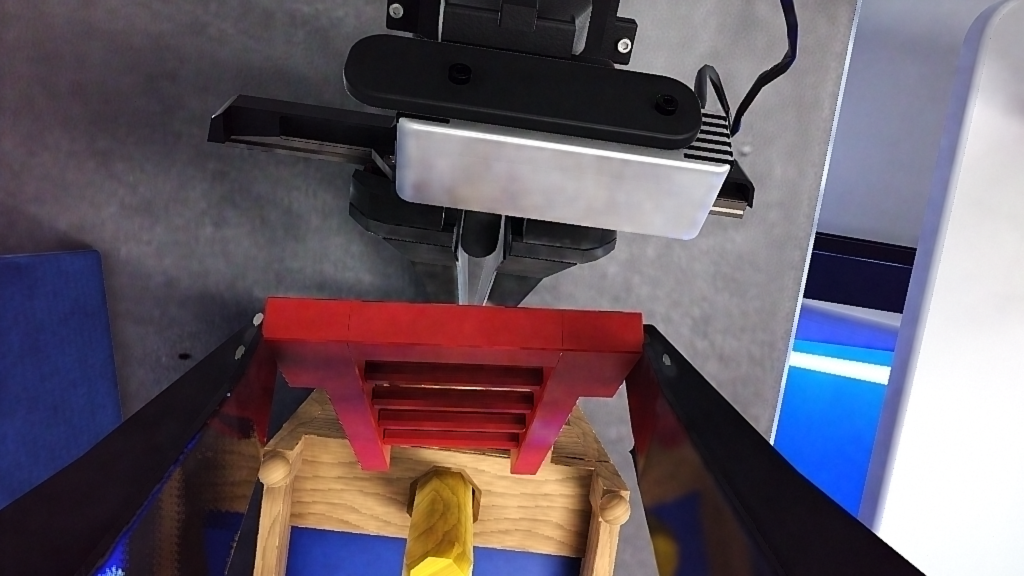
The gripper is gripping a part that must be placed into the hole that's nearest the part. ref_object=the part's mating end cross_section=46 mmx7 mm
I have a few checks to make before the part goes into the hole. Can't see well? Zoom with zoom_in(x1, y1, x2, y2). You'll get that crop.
zoom_in(240, 196, 620, 576)
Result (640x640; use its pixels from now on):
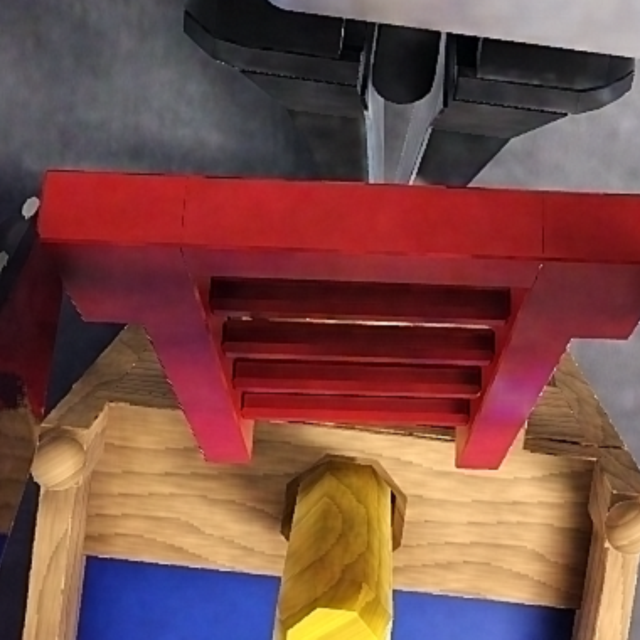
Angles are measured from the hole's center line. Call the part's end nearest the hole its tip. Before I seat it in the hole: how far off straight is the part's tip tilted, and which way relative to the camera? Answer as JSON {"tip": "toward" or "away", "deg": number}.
{"tip": "away", "deg": 30}
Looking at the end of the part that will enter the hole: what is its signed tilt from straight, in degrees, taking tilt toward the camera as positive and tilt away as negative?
-30°
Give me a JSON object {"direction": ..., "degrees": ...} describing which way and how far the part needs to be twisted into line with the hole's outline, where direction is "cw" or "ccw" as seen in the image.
{"direction": "cw", "degrees": 5}
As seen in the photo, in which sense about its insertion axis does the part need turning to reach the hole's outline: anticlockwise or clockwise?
clockwise
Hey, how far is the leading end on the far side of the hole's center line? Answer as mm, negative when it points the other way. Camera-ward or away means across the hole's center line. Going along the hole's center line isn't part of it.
+0.1
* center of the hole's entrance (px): (359, 403)
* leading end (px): (354, 450)
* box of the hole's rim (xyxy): [219, 362, 496, 444]
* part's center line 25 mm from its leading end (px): (355, 413)
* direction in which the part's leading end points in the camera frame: [-0.08, 0.42, 0.91]
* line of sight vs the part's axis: 12 deg
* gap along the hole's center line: 26.4 mm
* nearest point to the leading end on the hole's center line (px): (356, 449)
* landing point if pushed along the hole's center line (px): (357, 404)
